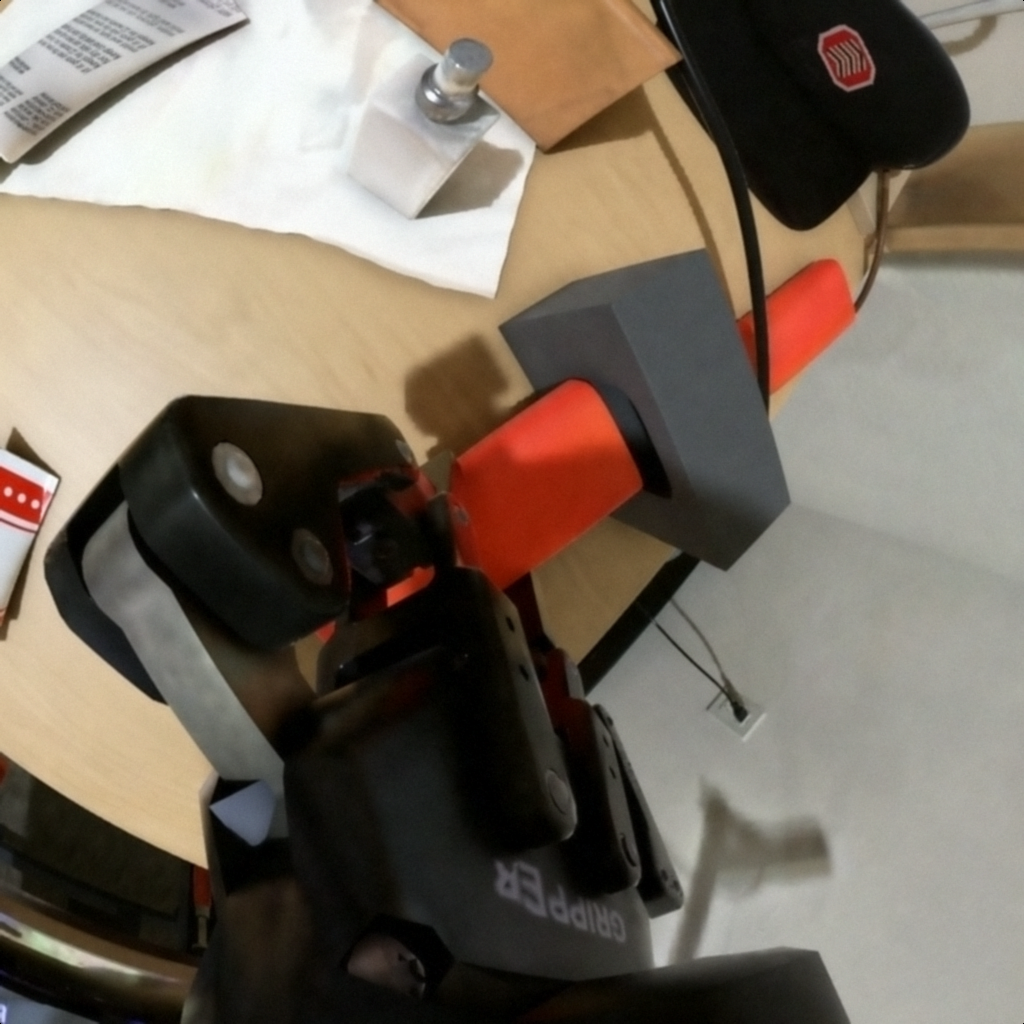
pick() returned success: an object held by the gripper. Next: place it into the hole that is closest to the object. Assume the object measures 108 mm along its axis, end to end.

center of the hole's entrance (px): (632, 442)
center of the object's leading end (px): (607, 434)
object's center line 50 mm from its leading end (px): (478, 528)
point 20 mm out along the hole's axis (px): (585, 481)
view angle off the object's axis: 69.5°
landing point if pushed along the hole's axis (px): (613, 429)
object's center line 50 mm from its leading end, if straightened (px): (481, 531)

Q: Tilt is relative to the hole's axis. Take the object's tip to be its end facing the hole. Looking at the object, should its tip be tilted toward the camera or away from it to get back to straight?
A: away

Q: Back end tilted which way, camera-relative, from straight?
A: Away from the camera.

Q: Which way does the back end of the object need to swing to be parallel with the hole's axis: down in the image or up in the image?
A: down

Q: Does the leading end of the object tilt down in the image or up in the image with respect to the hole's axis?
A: down

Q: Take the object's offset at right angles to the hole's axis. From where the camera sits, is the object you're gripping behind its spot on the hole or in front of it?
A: Behind

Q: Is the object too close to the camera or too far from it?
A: Too far
